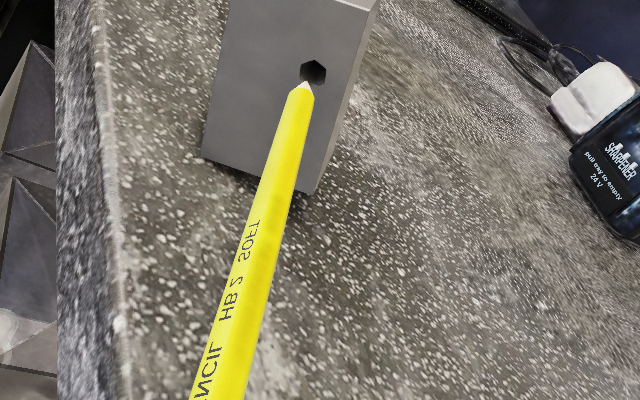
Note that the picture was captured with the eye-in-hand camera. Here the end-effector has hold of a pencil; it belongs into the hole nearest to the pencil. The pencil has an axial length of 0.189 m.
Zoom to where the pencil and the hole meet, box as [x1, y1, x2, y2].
[250, 20, 370, 140]
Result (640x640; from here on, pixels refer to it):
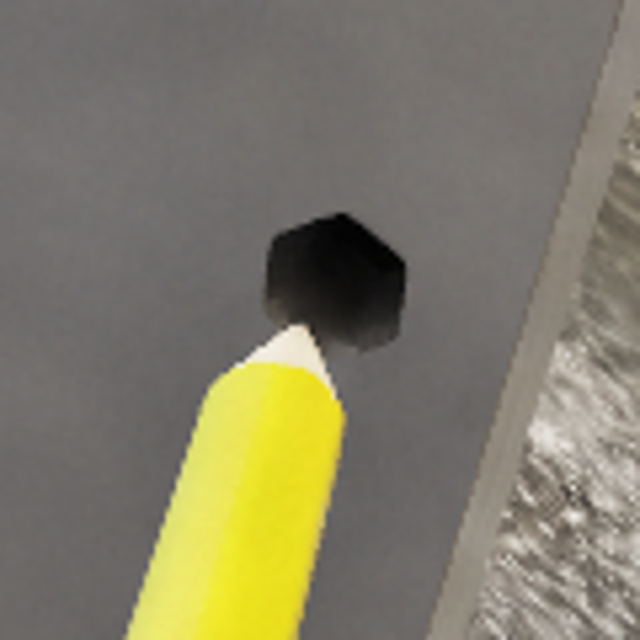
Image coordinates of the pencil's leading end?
(302, 323)
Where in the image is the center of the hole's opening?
(334, 288)
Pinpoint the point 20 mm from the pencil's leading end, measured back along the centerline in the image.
(259, 475)
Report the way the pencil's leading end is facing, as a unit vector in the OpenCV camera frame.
[0.08, -0.51, 0.86]
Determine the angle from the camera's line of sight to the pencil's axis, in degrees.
22
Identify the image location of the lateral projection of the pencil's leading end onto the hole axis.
(289, 352)
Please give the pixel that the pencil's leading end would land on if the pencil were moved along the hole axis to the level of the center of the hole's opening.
(346, 260)
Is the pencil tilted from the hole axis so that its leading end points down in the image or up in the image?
up
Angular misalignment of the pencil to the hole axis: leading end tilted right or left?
left
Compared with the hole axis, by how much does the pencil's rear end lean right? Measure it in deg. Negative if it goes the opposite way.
+7
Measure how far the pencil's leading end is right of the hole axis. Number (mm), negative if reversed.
+0.7
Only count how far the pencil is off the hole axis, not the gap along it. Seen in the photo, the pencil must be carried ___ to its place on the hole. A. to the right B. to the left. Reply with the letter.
B
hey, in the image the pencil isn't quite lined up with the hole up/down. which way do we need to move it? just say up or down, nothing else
down
